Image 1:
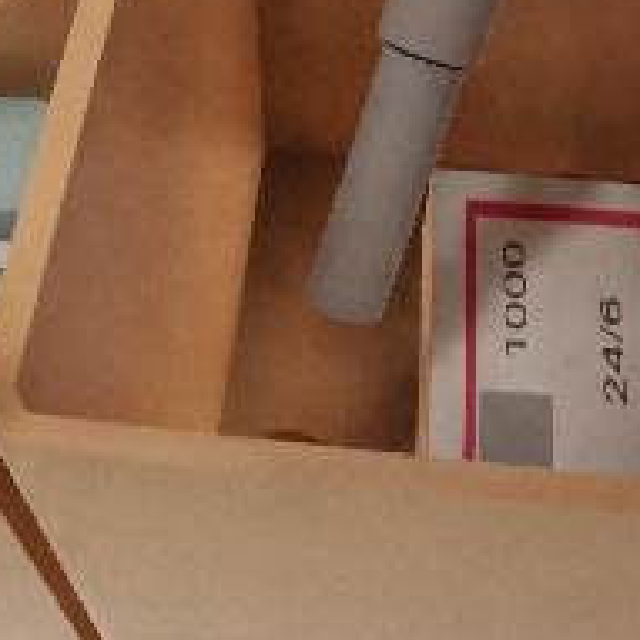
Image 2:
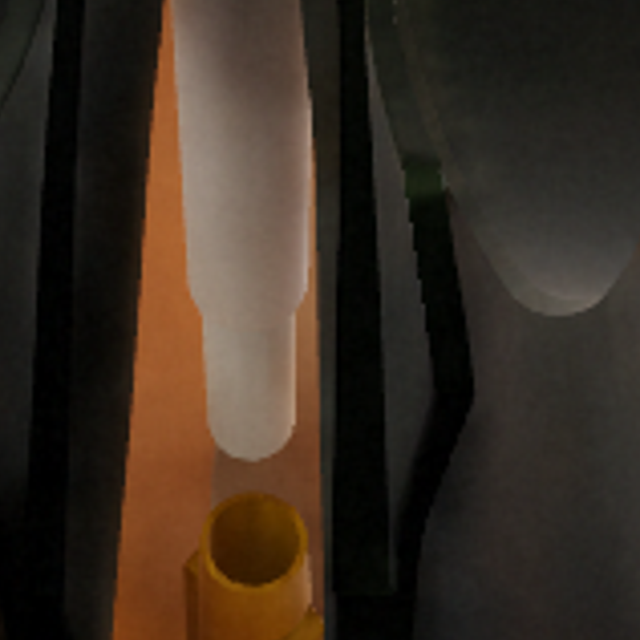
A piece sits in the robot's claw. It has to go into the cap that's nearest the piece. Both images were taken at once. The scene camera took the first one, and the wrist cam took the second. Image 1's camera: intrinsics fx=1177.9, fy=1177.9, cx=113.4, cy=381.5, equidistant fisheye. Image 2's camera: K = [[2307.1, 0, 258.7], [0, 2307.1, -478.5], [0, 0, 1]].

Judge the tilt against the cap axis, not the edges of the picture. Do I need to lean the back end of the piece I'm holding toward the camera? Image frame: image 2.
No.
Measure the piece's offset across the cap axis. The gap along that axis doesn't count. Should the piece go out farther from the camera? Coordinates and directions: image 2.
No
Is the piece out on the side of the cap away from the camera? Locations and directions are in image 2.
Yes
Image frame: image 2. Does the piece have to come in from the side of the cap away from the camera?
Yes
